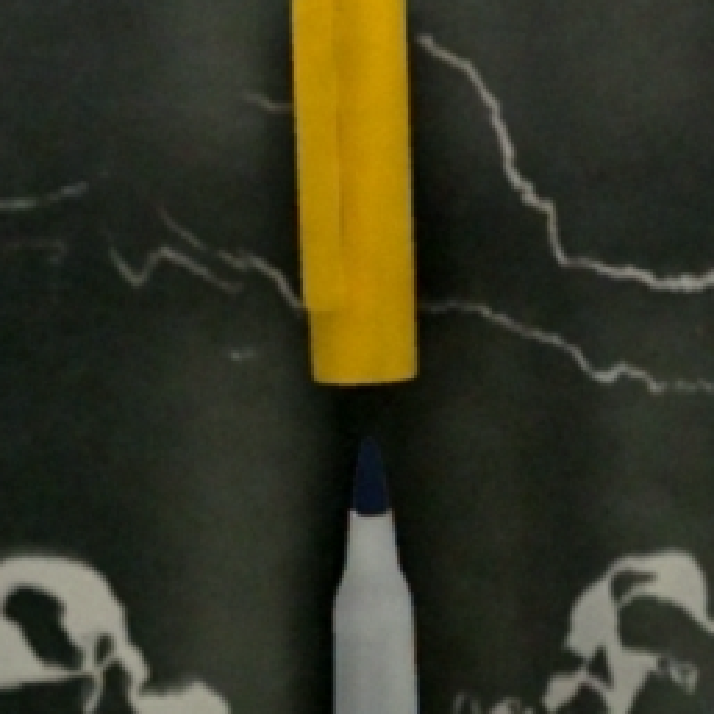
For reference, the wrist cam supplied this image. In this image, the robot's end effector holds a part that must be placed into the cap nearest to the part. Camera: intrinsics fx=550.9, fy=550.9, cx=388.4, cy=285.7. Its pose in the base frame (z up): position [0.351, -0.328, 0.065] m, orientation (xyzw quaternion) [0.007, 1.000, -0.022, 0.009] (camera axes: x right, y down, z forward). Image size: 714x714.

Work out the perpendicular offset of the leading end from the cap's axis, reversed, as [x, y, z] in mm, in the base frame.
[0.2, 0.0, -0.4]
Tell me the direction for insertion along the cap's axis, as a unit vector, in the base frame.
[0.03, -1.00, 0.01]
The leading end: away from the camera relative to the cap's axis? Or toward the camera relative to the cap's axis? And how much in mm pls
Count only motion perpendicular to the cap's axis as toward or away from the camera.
Hard to tell from this view: somewhere between 6 mm toward and 4 mm away. I'd look again from closer, or from another side.
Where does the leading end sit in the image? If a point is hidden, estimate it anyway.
(368, 438)
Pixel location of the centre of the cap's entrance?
(364, 376)
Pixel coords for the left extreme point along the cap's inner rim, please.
(320, 378)
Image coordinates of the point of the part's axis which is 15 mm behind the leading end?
(372, 584)
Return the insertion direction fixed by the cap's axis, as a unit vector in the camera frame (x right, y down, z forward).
[-0.04, -1.00, 0.04]
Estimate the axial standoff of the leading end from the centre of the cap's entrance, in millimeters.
6
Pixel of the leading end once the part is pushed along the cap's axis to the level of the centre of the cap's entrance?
(366, 377)
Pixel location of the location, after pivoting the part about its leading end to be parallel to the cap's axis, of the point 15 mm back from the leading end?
(374, 583)
